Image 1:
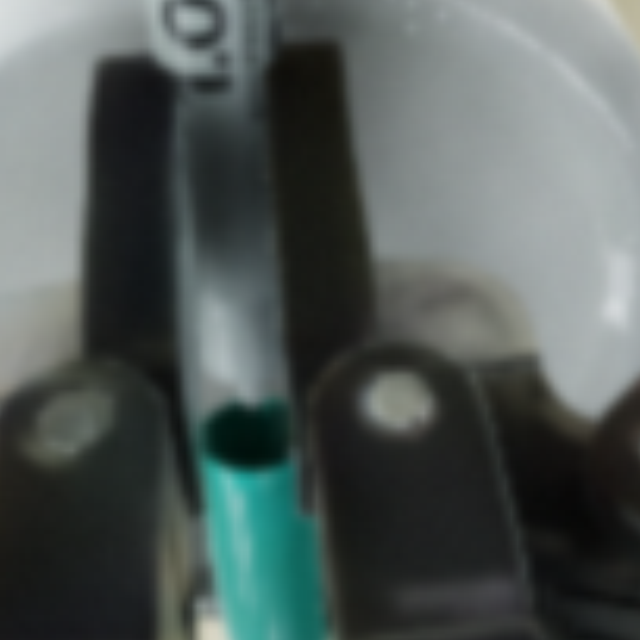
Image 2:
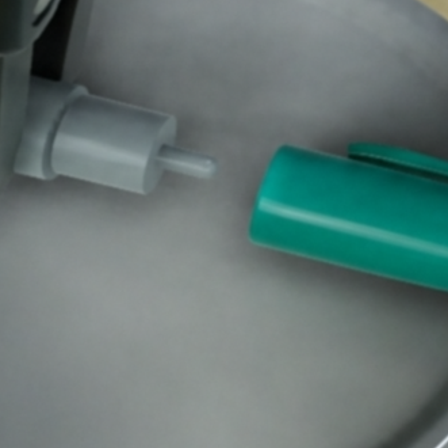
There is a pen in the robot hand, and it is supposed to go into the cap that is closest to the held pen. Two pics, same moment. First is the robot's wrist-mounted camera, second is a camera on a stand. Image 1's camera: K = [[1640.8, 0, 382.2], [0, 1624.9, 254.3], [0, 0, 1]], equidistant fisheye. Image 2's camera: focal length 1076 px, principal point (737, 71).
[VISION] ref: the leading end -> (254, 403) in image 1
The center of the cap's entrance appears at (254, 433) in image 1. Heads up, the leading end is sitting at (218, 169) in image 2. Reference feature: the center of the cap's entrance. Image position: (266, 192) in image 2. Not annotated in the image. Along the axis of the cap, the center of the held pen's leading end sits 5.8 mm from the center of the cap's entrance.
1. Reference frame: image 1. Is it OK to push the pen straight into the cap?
Not yet. Move the pen 0.18 cm away from the camera. Then slide it straight in.
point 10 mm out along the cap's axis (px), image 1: (246, 360)
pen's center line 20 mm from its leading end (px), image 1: (237, 244)
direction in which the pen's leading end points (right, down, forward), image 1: [0.03, 0.81, 0.58]
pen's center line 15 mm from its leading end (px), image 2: (83, 136)
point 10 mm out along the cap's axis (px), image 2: (180, 170)
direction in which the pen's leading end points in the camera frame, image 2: [0.93, 0.28, 0.23]
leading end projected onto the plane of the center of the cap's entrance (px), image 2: (268, 182)
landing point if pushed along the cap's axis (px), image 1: (258, 444)
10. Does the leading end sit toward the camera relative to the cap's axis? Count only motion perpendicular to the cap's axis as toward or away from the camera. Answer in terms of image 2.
yes
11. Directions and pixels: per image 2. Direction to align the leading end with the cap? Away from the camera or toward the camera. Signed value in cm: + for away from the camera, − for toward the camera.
0.14
